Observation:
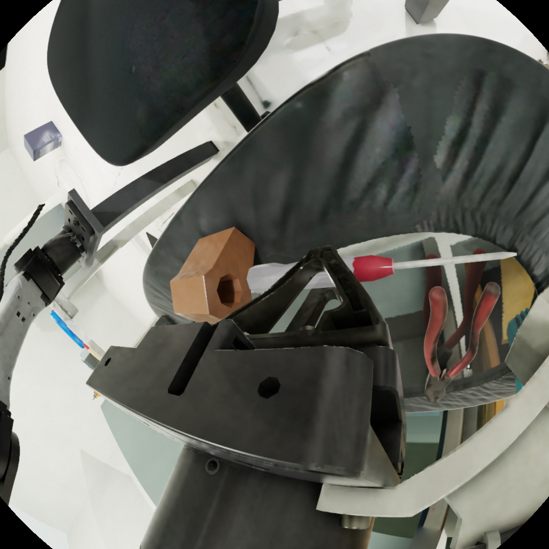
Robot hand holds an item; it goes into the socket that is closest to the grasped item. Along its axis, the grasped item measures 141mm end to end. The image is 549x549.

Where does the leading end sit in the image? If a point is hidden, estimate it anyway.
(253, 279)
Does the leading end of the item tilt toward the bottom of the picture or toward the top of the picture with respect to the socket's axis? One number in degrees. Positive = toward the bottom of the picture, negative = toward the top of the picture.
-1.2
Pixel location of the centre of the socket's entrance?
(230, 290)
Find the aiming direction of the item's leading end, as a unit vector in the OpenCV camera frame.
[-0.80, 0.08, 0.59]
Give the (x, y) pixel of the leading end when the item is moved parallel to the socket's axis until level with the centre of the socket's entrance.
(228, 282)
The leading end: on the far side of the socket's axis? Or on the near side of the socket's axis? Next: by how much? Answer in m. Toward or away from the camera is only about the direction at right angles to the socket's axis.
0.0008 m to the near side
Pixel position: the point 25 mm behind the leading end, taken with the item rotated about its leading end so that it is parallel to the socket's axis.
(287, 275)
